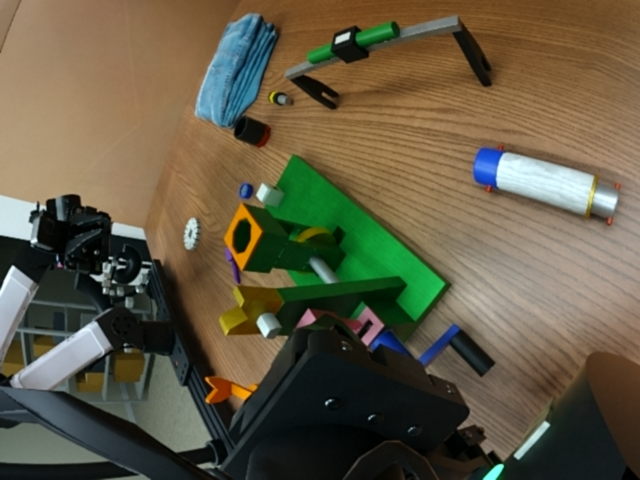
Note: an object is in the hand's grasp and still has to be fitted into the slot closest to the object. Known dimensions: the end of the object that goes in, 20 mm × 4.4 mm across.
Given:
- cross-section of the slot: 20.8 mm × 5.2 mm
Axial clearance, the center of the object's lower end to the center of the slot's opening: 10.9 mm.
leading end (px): (354, 332)
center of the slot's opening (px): (362, 331)
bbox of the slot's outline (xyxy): [352, 318, 373, 343]
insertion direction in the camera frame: [0.70, 0.15, 0.70]
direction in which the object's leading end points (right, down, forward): [0.73, 0.26, 0.63]
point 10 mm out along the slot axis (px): (354, 332)
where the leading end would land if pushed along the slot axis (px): (363, 331)
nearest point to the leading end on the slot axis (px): (353, 332)
